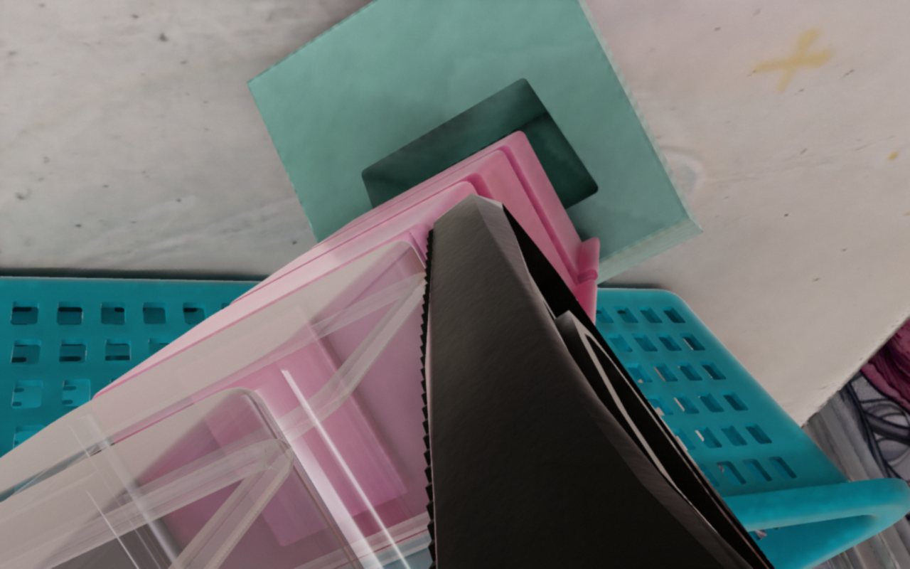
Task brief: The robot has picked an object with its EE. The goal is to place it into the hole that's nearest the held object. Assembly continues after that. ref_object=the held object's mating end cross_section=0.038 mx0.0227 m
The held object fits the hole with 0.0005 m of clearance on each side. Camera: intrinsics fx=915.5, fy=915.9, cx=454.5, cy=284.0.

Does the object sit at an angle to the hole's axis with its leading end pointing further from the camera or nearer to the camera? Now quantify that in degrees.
Further, 12.1 deg
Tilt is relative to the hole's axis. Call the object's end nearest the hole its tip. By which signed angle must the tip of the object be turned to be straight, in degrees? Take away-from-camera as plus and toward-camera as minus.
-12.1°
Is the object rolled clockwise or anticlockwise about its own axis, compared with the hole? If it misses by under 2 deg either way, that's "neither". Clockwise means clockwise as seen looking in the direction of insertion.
neither
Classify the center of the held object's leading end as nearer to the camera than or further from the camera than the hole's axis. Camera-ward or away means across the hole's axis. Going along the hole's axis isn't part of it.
Nearer
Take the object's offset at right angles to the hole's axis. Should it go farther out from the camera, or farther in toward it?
Farther out from the camera, 3.5 mm.
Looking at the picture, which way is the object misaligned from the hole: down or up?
Down
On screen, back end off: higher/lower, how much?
Lower, 11.7°
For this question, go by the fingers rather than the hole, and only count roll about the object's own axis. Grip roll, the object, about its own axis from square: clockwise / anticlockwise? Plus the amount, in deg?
Clockwise, 6.1 deg
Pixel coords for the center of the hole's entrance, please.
[469, 184]
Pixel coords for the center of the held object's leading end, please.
[468, 234]
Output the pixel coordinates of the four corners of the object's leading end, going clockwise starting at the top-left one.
[354, 218], [521, 128], [585, 250], [418, 332]
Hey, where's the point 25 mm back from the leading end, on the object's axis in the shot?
[441, 268]
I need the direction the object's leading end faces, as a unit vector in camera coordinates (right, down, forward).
[0.16, -0.25, 0.95]
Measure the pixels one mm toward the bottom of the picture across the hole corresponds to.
5.8
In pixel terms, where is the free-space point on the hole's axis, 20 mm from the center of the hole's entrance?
[430, 170]
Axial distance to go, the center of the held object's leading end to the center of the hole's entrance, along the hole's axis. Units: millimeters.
4.4 mm
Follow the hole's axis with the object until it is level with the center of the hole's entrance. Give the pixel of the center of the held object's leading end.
[475, 235]
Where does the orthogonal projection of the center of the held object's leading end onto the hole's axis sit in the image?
[461, 181]
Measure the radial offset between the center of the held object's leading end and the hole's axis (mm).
9.0 mm
